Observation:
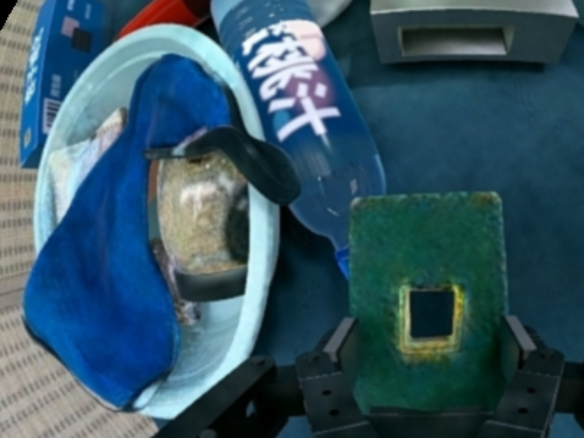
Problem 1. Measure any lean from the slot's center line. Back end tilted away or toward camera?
away
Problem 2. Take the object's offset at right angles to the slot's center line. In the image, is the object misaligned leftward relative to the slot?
Yes
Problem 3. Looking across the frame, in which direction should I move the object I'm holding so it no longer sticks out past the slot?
To the right.
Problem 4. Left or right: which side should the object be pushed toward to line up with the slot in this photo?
right
